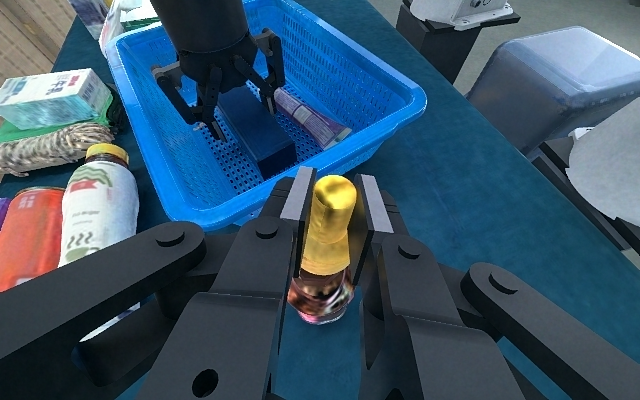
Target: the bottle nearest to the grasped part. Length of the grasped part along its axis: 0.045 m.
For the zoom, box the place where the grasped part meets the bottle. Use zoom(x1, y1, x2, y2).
zoom(260, 130, 430, 300)
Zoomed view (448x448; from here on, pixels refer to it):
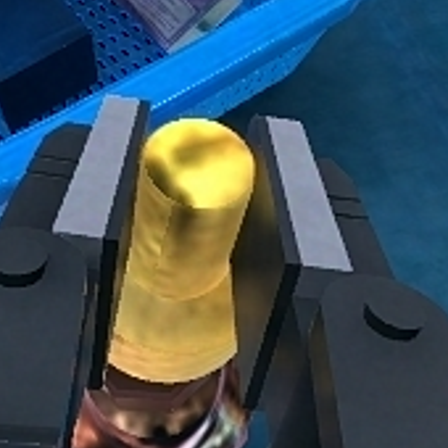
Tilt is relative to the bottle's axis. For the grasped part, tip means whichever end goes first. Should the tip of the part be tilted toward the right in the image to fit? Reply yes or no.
yes
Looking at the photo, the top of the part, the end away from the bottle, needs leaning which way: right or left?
left
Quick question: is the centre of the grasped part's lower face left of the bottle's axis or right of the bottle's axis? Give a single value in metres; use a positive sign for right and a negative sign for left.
0.004
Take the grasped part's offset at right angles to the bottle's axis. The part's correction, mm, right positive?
-4 mm
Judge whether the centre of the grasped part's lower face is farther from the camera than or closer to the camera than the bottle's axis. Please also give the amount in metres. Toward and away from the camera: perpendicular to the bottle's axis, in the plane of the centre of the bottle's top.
farther, 0.004 m
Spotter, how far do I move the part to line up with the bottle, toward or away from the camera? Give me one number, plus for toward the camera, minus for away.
+4 mm
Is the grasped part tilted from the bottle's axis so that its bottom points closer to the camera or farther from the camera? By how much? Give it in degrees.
closer, 4°
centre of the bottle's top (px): (147, 329)
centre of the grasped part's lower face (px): (164, 294)
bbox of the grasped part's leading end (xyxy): [75, 218, 251, 384]
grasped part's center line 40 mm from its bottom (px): (194, 181)
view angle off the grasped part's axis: 24°
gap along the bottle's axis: 0.008 m
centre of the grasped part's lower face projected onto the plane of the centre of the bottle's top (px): (164, 308)
